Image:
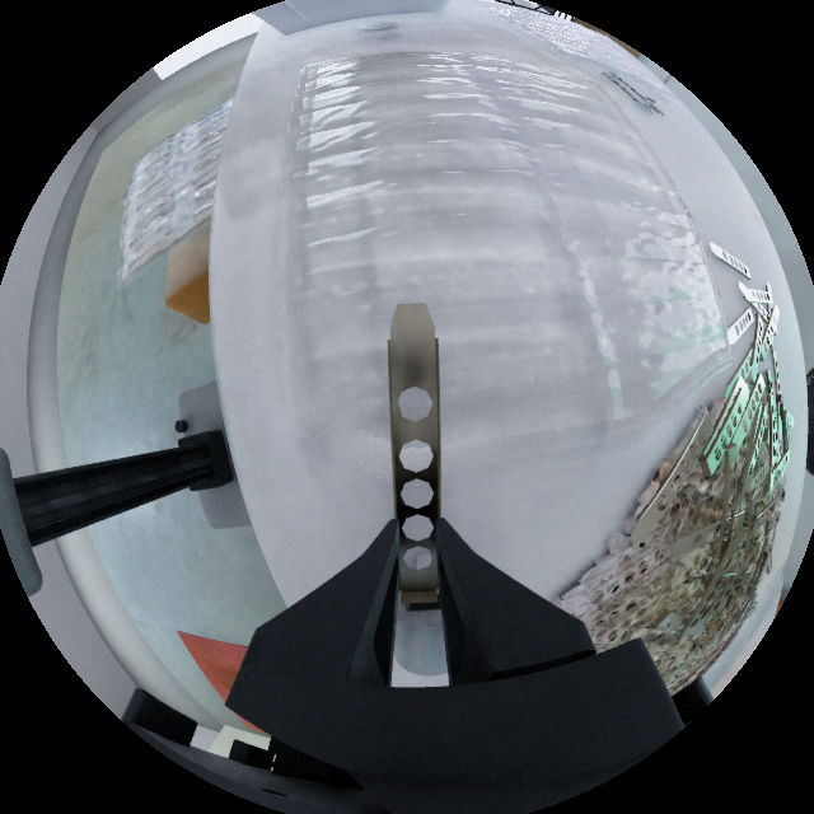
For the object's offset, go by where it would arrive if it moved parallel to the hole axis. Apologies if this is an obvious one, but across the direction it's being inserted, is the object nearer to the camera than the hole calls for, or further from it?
nearer

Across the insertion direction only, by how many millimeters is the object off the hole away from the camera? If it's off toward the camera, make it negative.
-3.1 mm

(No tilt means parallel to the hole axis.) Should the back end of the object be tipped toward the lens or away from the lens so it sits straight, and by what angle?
Away from the lens, 7.4°

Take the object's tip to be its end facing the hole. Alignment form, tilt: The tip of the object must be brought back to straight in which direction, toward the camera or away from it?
The tip must be brought back 7.4° toward the camera.

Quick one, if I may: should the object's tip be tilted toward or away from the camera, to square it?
Toward

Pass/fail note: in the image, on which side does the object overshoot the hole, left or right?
Left

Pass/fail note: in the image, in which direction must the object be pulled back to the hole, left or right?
Right
